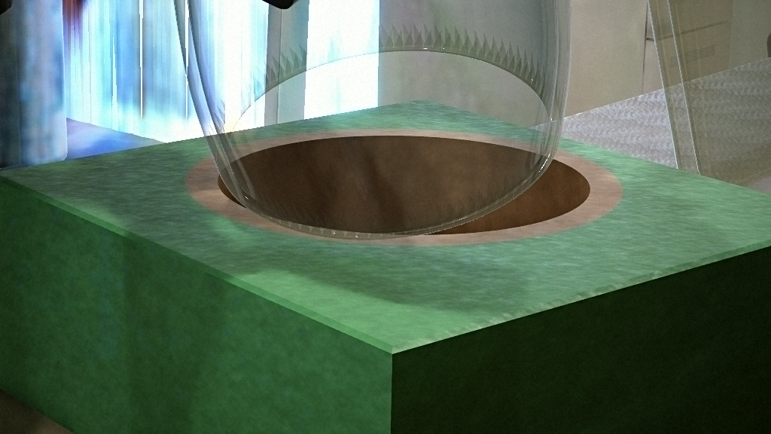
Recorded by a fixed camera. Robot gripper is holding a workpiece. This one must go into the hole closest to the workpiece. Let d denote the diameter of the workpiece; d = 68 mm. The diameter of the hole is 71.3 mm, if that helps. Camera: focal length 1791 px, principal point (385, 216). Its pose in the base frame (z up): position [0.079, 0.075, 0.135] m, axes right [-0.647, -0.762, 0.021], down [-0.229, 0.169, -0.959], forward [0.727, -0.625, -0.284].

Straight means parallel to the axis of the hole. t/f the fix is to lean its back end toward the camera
false
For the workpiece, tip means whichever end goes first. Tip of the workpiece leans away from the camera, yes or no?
Yes
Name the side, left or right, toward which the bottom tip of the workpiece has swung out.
right
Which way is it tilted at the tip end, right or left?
right
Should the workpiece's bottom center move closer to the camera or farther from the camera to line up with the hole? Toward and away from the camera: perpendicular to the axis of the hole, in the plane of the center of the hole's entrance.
Farther
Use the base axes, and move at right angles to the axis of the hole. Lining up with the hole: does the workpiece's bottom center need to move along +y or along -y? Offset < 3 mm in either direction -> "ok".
-y
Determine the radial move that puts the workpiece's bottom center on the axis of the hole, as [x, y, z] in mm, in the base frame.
[9.5, -12.4, 0.0]
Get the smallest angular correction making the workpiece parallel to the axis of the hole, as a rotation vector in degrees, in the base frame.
[18, 11, 0]
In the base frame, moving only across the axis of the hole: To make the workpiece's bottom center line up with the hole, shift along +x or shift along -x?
+x
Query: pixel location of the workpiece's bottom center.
(388, 137)
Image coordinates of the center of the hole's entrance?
(403, 180)
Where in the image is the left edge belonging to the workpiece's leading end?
(216, 149)
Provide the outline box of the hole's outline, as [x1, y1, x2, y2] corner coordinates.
[217, 135, 590, 234]
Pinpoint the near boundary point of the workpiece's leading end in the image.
(392, 242)
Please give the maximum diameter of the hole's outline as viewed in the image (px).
372
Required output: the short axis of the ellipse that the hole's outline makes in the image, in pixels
98
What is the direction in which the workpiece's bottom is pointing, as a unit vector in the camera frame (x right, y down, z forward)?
[0.09, 0.80, 0.59]
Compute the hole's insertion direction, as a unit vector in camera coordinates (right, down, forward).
[-0.02, 0.96, 0.28]
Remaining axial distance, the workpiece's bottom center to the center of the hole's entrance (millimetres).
12 mm
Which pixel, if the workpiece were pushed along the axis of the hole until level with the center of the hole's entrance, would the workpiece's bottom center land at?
(386, 201)
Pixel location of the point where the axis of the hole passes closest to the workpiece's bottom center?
(405, 118)
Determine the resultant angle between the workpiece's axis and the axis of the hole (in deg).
21
